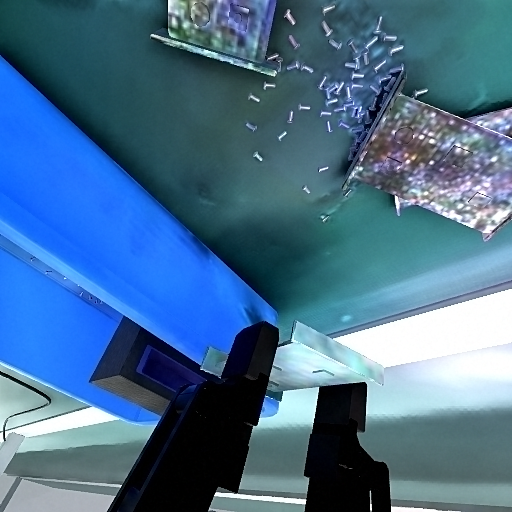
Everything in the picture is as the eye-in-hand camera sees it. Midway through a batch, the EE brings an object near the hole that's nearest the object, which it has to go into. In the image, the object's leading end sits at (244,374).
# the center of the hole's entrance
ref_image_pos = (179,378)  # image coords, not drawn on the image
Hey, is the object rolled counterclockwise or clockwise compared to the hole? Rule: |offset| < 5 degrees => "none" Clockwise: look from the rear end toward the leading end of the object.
none
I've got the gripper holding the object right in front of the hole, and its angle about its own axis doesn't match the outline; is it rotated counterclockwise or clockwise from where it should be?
It's rotated 2° counterclockwise from where it should be.
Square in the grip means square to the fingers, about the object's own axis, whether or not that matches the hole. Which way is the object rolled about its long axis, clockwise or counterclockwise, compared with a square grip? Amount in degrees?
3 degrees counterclockwise
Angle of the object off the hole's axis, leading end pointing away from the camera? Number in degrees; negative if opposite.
+19
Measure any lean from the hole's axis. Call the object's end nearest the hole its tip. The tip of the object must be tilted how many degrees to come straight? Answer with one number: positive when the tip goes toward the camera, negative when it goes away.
+19°
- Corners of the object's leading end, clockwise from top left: (207,345), (283,379), (279,402), (199,369)
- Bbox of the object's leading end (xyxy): [199, 345, 283, 402]
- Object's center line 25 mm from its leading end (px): (274,368)
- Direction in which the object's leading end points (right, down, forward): [-0.53, 0.39, 0.75]
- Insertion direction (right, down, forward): [-0.77, 0.33, 0.55]
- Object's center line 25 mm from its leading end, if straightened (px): (287,367)
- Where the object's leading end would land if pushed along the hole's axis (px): (181,385)
